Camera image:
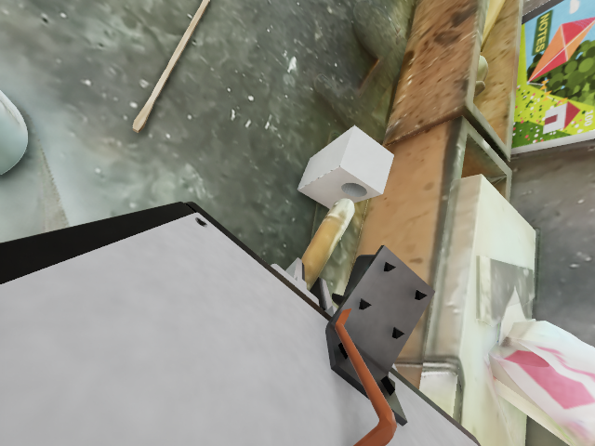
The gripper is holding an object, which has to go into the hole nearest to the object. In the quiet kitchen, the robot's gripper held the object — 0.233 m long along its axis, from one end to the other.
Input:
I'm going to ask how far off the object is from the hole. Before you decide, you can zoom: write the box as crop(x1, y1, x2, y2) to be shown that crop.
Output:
crop(240, 150, 390, 300)
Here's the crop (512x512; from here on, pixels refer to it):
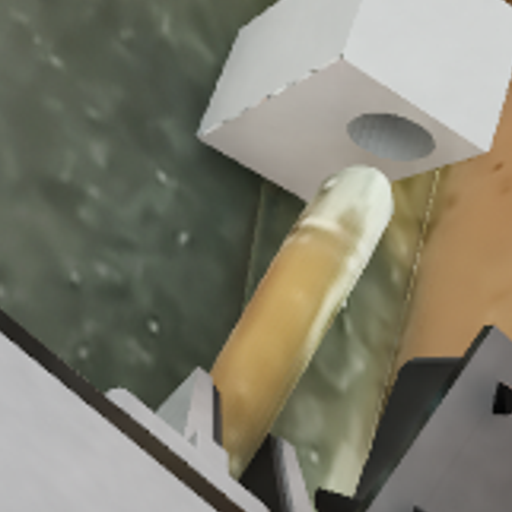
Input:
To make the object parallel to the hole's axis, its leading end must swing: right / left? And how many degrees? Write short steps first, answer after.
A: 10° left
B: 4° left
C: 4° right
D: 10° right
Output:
Leading end at (368,178)
50 mm back along its center line: (270,350)
If it were straight, that would be at (304,367)
The difference has a component of 37.7 px left
At about 4.44 px/mm, that's 37.7 / 4.44 = 8.5 mm
Its back end leans asin(8.5 / 50) = 10° that way, so its leading end points right
=> A
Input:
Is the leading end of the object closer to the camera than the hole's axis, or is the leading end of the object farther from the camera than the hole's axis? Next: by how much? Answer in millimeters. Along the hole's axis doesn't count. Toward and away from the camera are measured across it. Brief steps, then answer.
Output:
Leading end at (368,178), hole at (390,137)
Gap along the axis ≈ 16.7 mm
Pushed straight in, it lands at (388,120)
Its miss has a component of 15.9 px closer to the camera
Scale that way ≈ 1.91 px/mm
Offset = 15.9 / 1.91 = 8.3 mm
=> 8.3 mm closer
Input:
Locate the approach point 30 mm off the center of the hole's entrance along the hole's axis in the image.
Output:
(356,240)
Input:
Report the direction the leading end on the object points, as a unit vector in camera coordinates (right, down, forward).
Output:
[0.50, -0.81, 0.30]
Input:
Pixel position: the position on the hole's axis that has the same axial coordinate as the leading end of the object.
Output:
(371,193)
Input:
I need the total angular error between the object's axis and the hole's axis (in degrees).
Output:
10
